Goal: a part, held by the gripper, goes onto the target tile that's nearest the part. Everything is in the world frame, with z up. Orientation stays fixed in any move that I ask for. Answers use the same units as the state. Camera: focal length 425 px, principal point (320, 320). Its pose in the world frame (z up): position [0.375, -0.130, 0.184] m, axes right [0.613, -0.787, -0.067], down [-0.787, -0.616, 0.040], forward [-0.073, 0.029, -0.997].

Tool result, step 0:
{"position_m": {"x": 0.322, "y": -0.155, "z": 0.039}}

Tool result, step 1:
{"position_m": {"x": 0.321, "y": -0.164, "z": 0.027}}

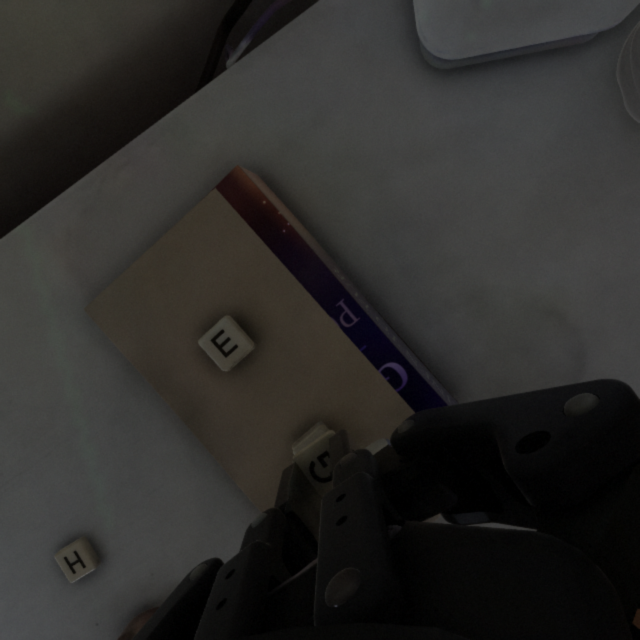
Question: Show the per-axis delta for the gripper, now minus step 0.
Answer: {"x": -0.001, "y": -0.009, "z": -0.012}

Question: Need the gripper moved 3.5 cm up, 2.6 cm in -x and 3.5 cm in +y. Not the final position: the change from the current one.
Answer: {"x": -0.026, "y": 0.035, "z": 0.035}
